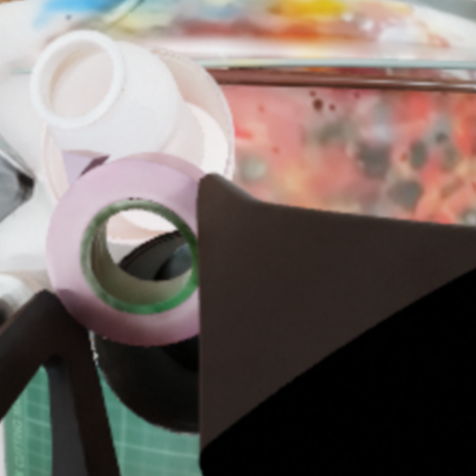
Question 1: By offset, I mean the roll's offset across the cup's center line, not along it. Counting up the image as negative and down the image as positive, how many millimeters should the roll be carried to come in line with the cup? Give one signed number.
+29.8 mm
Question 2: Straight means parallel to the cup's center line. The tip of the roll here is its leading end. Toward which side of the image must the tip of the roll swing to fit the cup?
Right
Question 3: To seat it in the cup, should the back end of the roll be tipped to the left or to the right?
left
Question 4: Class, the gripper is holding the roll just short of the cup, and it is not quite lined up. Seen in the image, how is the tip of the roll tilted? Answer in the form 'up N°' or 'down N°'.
up 14°
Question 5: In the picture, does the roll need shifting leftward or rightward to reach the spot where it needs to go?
It needs shifting rightward.
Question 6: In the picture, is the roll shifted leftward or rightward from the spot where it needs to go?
It's shifted leftward.
